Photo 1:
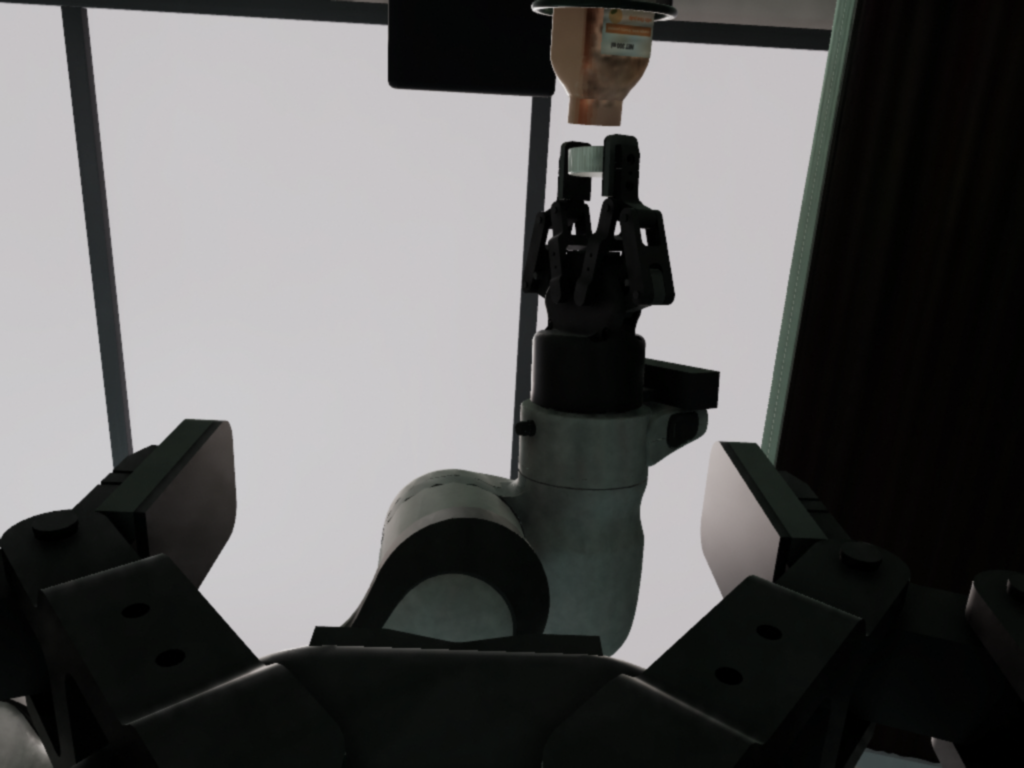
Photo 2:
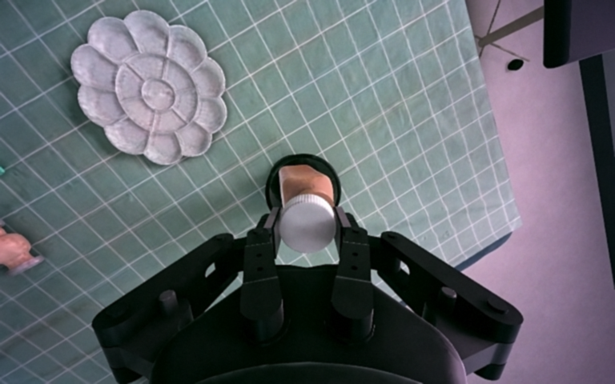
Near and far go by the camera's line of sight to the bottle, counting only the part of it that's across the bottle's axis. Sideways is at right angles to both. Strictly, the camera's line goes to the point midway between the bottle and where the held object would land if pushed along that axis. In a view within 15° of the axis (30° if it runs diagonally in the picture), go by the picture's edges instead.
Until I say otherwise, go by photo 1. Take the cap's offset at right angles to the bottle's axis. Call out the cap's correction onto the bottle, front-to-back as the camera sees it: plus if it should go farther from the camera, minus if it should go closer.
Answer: +8 mm

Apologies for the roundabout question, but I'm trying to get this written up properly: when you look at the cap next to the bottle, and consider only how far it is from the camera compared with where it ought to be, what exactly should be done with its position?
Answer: Move it farther from the camera

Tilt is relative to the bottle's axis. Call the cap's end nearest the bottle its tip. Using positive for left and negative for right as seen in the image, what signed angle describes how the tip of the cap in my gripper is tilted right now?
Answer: 2.6°

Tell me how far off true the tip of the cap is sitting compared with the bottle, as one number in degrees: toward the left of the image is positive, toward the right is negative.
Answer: 2.6°

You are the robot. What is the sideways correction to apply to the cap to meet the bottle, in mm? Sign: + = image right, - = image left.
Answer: -6 mm

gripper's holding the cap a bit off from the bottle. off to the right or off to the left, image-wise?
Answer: to the right

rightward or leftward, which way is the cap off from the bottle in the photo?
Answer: rightward

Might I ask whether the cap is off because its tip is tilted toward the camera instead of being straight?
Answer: No

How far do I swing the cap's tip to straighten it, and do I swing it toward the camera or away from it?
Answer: 9.9°, toward the camera
